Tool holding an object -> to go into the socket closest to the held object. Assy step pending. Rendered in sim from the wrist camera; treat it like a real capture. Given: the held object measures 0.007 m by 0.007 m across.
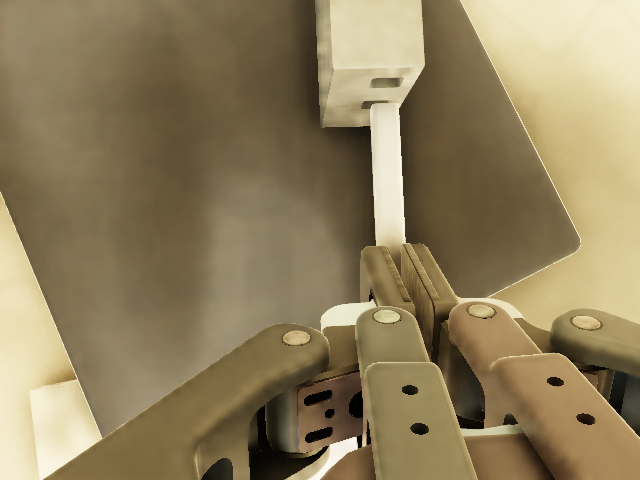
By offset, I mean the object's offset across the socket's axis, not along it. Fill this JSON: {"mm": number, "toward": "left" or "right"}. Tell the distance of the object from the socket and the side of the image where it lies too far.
{"mm": 2.1, "toward": "right"}
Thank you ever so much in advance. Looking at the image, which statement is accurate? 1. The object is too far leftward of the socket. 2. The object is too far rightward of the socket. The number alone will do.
2
